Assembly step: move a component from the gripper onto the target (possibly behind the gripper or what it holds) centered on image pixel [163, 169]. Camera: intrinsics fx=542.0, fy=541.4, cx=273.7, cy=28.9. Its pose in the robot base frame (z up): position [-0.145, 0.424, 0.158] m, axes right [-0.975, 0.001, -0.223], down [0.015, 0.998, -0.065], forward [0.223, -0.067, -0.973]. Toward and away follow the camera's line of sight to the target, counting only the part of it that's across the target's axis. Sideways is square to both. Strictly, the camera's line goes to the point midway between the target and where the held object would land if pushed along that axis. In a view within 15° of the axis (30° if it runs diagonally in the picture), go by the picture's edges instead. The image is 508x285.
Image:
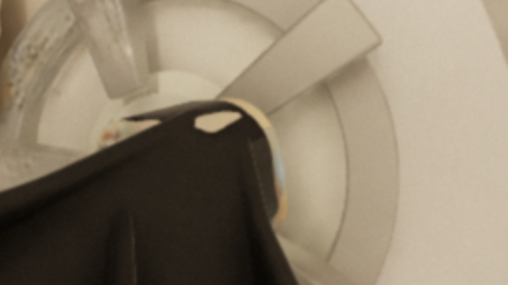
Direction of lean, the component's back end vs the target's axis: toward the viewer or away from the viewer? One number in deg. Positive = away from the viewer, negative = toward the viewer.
+27.7
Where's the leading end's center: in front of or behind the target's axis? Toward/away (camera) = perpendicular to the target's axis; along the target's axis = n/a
in front
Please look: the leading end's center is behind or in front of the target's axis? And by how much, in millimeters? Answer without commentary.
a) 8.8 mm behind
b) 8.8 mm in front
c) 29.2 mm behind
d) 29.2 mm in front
d
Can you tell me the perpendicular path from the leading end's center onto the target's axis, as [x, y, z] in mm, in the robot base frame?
[29.1, 7.3, 0.0]
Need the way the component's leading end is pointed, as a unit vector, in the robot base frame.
[-0.41, -0.22, -0.89]
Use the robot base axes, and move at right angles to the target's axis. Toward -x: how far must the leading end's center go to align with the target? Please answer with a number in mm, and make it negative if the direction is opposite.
-29.1
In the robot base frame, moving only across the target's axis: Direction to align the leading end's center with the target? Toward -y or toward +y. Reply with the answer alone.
+y
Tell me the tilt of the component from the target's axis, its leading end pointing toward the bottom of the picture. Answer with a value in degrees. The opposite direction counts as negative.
-0.4
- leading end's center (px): [236, 162]
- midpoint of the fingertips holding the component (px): [188, 162]
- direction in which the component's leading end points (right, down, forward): [0.60, -0.16, 0.78]
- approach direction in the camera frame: [0.22, 0.06, 0.97]
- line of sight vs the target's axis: 26.3 degrees
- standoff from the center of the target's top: 25.2 mm
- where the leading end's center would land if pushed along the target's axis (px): [263, 146]
